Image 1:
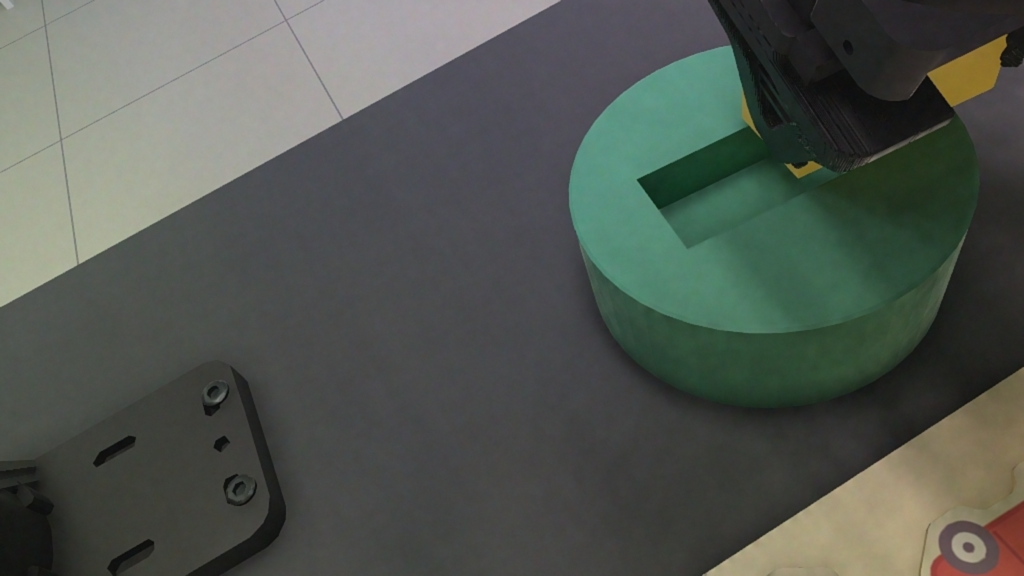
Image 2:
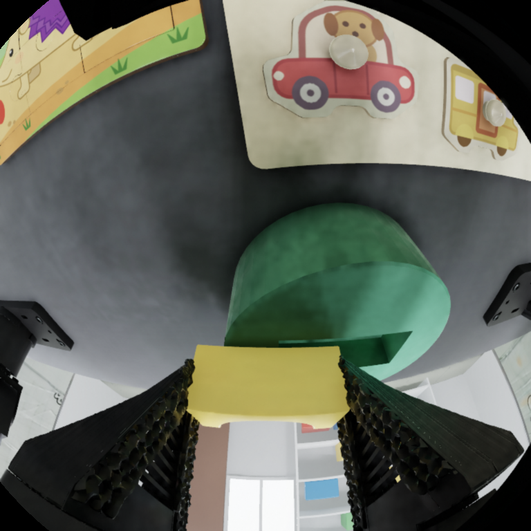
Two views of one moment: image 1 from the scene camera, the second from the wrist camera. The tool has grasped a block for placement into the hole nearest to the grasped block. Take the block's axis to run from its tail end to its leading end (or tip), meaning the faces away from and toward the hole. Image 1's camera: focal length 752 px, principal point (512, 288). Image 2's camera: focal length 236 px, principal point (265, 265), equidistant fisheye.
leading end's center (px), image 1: (862, 105)
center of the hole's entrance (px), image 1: (758, 166)
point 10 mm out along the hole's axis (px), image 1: (758, 140)
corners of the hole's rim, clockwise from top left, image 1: (636, 179), (822, 90), (890, 151), (687, 249)
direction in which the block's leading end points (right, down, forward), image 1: [0.24, 0.56, 0.79]
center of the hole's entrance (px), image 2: (344, 355)
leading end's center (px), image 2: (267, 362)
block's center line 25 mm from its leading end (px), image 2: (266, 415)
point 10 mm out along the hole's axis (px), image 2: (347, 374)
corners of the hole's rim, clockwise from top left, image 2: (278, 340), (413, 330), (389, 363), (277, 372)
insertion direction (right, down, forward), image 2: [0.01, -0.63, 0.78]
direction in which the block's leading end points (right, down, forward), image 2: [0.02, -0.63, 0.78]
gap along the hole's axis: 1 mm
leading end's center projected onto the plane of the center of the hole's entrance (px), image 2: (267, 361)
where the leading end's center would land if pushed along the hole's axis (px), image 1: (862, 106)

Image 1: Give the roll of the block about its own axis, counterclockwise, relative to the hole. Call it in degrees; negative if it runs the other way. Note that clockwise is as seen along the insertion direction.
-0.5

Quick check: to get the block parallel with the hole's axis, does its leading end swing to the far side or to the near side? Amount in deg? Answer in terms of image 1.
far side, 0.2°

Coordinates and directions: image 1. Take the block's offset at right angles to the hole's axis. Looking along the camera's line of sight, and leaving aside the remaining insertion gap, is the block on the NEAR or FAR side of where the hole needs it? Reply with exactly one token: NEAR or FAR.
FAR

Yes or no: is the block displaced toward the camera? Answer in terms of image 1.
No

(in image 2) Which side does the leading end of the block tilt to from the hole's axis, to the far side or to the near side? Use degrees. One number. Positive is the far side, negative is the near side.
+0.2

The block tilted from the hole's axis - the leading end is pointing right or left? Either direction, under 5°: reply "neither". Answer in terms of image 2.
neither
